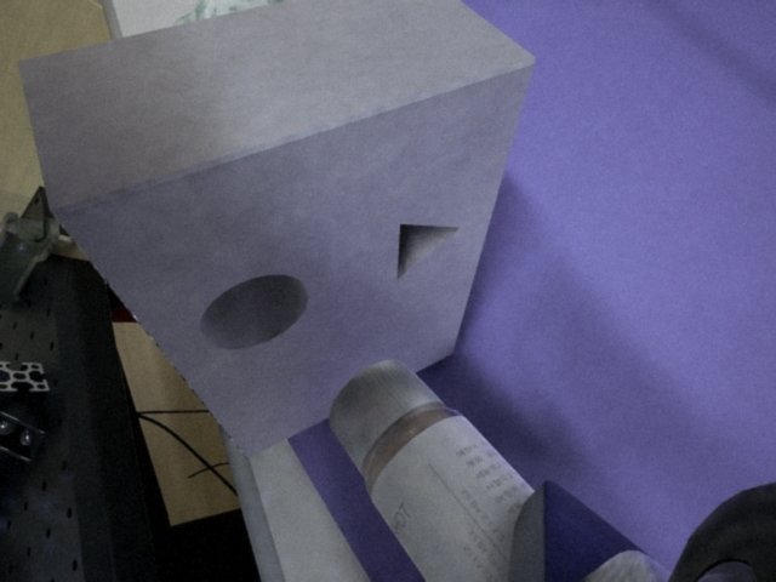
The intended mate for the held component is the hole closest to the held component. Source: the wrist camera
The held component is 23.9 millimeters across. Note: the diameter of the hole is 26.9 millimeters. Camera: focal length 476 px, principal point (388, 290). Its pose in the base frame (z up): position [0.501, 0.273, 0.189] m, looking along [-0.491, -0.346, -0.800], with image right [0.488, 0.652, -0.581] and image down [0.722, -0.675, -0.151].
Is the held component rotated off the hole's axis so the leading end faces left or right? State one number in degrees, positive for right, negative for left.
-8
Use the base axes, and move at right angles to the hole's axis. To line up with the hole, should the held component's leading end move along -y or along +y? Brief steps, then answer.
Move right ≈ -13.9 mm, along [0.00, 0.80, -0.60]
Move to the far side ≈ -1.2 mm, along [0.00, -0.60, -0.80]
y: -13.9 × 0.8 + -1.2 × -0.6 = -10.4 mm
Final answer: -y
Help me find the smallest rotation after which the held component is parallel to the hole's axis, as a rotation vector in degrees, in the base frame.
[0, 3, -12]
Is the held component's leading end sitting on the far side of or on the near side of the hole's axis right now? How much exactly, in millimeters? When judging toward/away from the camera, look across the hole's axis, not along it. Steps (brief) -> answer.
Leading end at (368, 395), hole at (257, 314)
Gap along the axis ≈ 31.4 mm
Pushed straight in, it lands at (309, 290)
Its miss has a component of 2.9 px to the far side
Scale that way ≈ 2.31 px/mm
Offset = 2.9 / 2.31 = 1.3 mm
Final answer: 1.3 mm to the far side
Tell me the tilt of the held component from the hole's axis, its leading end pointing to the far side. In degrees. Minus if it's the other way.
10
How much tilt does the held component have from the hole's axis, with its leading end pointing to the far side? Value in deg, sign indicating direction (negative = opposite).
10
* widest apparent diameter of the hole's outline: 116 px
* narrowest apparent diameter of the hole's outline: 64 px
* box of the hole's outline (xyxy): [199, 274, 308, 349]
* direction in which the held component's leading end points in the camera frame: [-0.58, -0.56, 0.59]
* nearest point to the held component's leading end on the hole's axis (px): (310, 426)
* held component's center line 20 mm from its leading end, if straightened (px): (416, 479)
